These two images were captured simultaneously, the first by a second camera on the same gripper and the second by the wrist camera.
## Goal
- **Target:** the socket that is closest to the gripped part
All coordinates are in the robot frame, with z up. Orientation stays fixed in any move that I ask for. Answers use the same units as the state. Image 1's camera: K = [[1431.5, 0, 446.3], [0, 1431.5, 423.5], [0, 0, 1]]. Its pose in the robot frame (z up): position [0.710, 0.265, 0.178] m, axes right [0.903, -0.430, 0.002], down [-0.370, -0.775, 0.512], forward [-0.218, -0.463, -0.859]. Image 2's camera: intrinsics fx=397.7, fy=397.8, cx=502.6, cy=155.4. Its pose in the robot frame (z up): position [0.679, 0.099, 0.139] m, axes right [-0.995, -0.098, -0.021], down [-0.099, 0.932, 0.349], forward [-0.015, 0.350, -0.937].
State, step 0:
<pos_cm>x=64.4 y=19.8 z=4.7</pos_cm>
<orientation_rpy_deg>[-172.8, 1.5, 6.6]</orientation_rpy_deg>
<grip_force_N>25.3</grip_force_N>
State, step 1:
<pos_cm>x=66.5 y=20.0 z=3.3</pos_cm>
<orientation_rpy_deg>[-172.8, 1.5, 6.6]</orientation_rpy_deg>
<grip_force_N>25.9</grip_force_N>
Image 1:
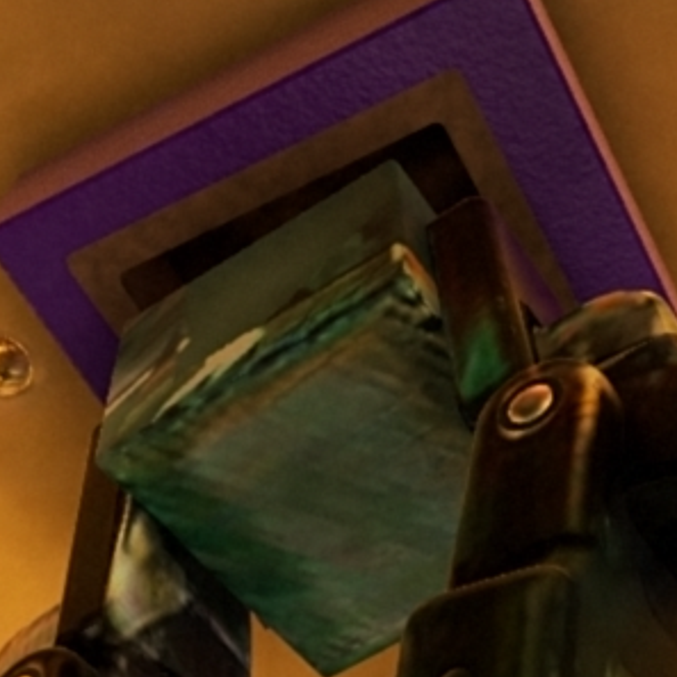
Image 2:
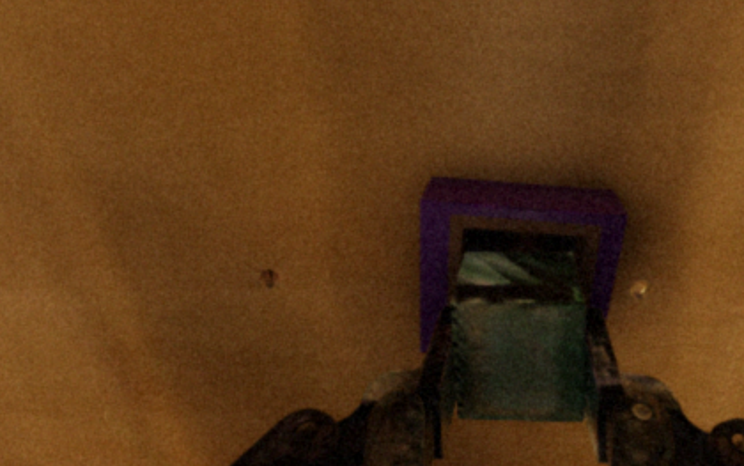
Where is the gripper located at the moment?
x=66.5 y=20.0 z=3.3
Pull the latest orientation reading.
[-172.8, 1.5, 6.6]
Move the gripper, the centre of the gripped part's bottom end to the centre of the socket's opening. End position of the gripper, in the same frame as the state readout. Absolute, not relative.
x=66.5 y=19.7 z=2.8
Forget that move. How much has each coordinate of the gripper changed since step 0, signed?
x=2.1 y=0.2 z=-1.4
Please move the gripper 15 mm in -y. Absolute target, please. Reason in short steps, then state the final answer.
Now at x=66.5 y=20.0 z=3.3
Move by x=0.0 y=-1.5 z=0.0
x: 66.5 + 0.0 = 66.5
y: 20.0 - 1.5 = 18.5
z: 3.3 + 0.0 = 3.3
Answer: x=66.5 y=18.5 z=3.3
